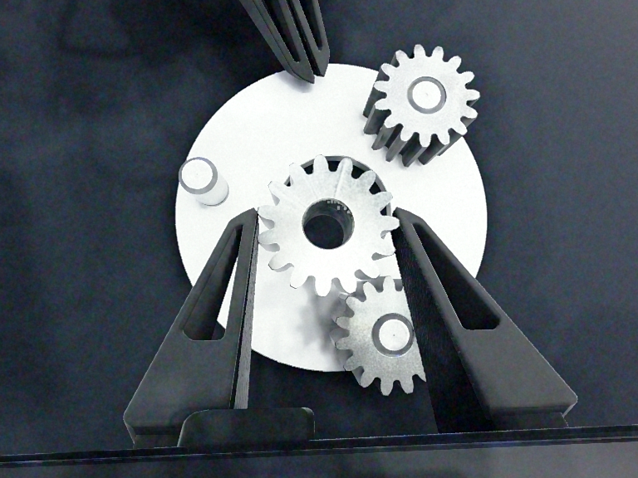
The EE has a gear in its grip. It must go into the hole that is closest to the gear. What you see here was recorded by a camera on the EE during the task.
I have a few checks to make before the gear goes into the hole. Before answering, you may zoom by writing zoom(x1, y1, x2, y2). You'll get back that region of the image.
zoom(230, 90, 530, 390)
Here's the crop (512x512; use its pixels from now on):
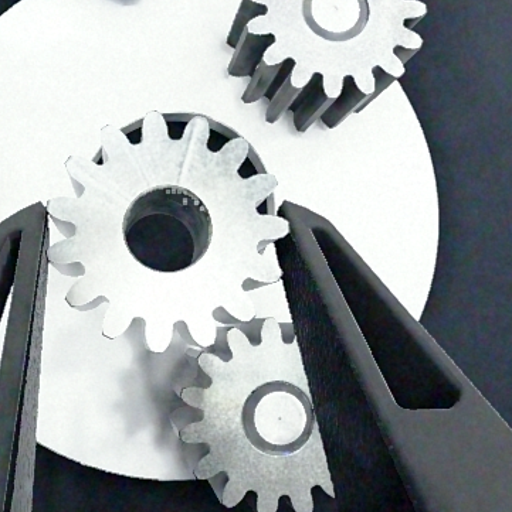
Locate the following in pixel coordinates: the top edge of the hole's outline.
[177, 111]
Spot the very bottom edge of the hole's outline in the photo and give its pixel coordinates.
[178, 304]
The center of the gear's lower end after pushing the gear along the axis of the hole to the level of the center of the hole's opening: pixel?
[152, 260]
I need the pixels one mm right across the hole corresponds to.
3.9
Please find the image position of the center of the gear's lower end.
[158, 248]
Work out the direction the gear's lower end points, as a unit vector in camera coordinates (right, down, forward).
[-0.05, 0.12, 0.99]
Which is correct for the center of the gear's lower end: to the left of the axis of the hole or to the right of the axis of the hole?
left
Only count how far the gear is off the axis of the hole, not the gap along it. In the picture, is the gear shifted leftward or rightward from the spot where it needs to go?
It's shifted leftward.
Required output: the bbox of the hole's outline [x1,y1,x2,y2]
[81, 111, 274, 302]
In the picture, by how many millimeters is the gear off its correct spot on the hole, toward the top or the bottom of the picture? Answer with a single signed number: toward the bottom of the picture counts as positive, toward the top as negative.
+14 mm
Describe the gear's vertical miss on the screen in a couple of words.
Too far down
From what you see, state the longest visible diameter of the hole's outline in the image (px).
195 px
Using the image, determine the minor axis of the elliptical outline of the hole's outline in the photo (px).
190 px
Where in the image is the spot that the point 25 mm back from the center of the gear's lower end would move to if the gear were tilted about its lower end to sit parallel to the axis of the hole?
[167, 231]
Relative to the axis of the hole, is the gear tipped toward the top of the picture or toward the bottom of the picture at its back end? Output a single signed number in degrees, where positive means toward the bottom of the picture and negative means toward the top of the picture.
-1
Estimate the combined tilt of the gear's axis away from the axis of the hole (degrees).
1°
